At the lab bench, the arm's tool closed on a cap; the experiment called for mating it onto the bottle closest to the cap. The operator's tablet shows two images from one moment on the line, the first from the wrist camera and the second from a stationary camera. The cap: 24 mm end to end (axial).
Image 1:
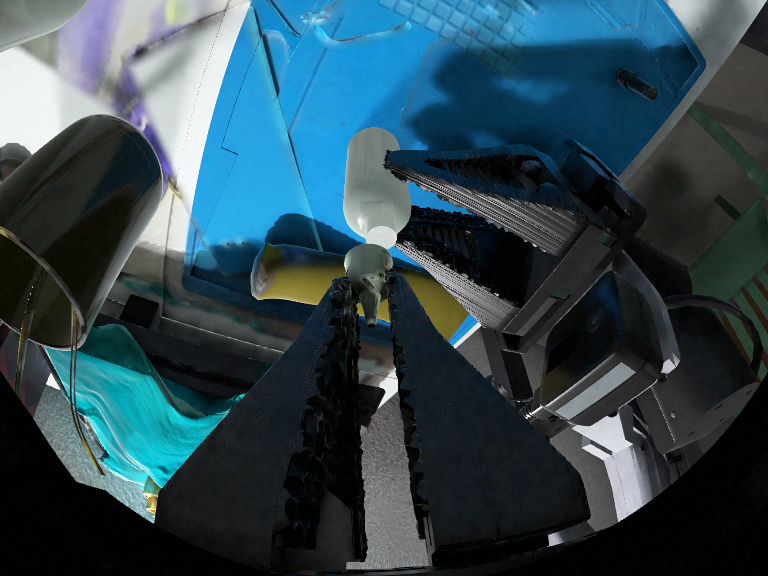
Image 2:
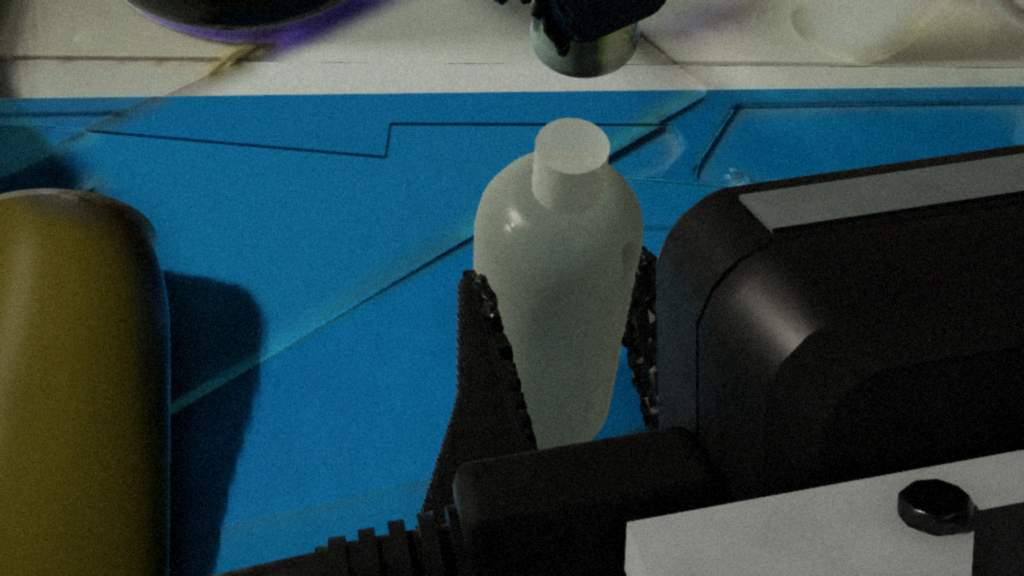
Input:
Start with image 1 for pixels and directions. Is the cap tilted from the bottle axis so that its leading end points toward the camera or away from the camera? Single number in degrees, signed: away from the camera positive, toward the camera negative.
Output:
-4
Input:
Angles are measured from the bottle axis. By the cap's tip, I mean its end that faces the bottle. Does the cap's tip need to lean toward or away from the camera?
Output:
It needs to lean away from the camera.
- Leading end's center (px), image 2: (584, 38)
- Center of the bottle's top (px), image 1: (381, 238)
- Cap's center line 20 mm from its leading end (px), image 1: (370, 314)
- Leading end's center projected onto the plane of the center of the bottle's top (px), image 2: (575, 115)
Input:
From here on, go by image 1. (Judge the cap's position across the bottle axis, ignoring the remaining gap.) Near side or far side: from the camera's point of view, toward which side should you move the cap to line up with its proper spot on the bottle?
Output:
Far side
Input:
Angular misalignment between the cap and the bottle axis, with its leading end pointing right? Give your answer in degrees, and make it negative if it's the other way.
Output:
0
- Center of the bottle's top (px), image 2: (572, 145)
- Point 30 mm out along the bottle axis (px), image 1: (386, 304)
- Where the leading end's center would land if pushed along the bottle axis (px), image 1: (367, 230)
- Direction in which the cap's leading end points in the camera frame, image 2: [0.03, 0.54, 0.84]
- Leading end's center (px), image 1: (368, 260)
